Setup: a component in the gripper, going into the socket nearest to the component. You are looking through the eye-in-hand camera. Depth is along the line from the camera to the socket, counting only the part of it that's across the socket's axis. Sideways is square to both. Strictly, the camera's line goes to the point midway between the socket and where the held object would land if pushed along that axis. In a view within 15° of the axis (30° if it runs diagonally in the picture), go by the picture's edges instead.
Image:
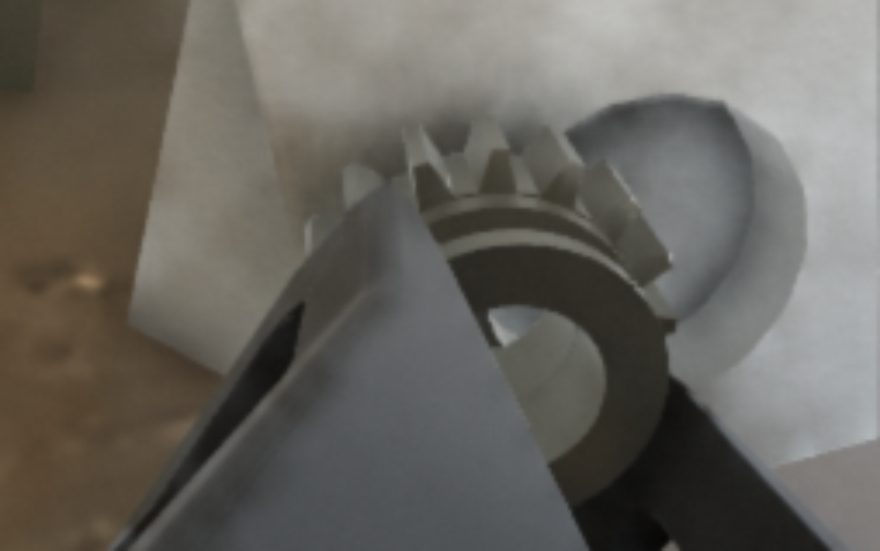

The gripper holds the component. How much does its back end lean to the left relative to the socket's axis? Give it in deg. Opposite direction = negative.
5.3
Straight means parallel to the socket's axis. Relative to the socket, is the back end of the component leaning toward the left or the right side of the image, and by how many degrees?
Toward the left side, 5.3 degrees
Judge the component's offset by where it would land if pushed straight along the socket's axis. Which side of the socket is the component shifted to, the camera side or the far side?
The camera side, 12.6 mm.
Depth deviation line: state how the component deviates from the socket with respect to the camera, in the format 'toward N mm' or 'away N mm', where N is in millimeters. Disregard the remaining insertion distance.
toward 12.6 mm
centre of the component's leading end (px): [473, 281]
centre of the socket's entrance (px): [650, 259]
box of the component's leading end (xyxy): [295, 113, 645, 429]
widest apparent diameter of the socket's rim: 342 px
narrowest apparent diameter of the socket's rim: 287 px
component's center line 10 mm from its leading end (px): [488, 327]
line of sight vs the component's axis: 28.8°
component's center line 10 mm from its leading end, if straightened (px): [496, 323]
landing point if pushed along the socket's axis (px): [469, 272]
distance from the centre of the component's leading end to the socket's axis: 21.4 mm
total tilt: 5.5°
